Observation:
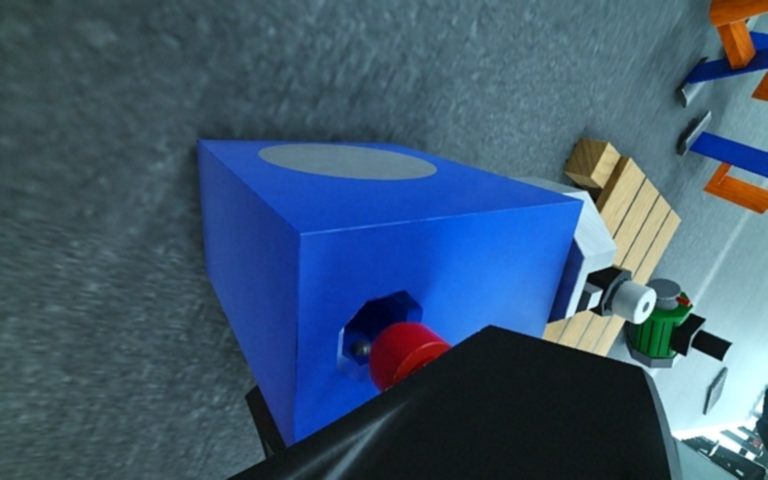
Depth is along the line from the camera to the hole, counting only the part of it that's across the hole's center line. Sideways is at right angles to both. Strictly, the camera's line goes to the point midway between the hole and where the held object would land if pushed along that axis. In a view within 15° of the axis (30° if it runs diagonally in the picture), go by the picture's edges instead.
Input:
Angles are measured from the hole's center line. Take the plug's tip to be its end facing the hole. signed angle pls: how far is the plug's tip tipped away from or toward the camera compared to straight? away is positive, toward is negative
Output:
+6°
